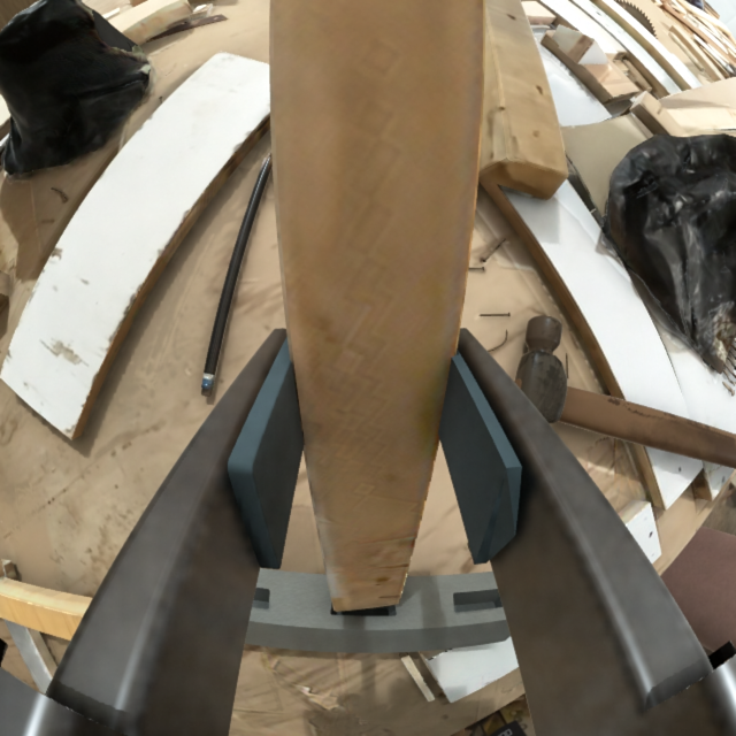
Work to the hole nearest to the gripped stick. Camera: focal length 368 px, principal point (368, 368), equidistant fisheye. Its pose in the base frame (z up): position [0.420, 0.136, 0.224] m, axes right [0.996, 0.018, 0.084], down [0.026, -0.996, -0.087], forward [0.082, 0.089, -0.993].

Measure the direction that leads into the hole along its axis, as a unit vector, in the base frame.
[-0.04, -0.82, -0.57]

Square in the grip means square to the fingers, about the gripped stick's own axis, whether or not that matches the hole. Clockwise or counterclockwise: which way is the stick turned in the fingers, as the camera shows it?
counterclockwise

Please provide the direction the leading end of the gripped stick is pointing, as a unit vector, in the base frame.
[0.06, -0.75, -0.66]

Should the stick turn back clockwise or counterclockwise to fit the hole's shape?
clockwise

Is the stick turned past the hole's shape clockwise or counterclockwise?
counterclockwise

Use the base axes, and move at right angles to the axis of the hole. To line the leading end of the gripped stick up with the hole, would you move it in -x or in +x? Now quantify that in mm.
-x, 1 mm

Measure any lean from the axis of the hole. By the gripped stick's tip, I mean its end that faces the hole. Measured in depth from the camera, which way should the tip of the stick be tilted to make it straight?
Toward the camera

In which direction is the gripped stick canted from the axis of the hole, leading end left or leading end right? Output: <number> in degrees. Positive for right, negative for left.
3.7

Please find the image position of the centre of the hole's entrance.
(363, 605)

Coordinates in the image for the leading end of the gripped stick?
(365, 598)

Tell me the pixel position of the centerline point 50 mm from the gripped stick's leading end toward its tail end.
(366, 560)

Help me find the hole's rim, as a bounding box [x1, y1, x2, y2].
[330, 594, 396, 615]

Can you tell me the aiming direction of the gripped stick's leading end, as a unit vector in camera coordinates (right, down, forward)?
[-0.01, 0.80, 0.59]

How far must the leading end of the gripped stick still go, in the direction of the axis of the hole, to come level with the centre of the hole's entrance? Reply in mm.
5 mm

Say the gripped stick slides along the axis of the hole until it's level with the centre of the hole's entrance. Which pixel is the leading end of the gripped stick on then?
(364, 602)

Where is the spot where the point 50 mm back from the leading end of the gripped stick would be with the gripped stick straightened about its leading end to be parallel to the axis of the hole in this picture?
(377, 547)
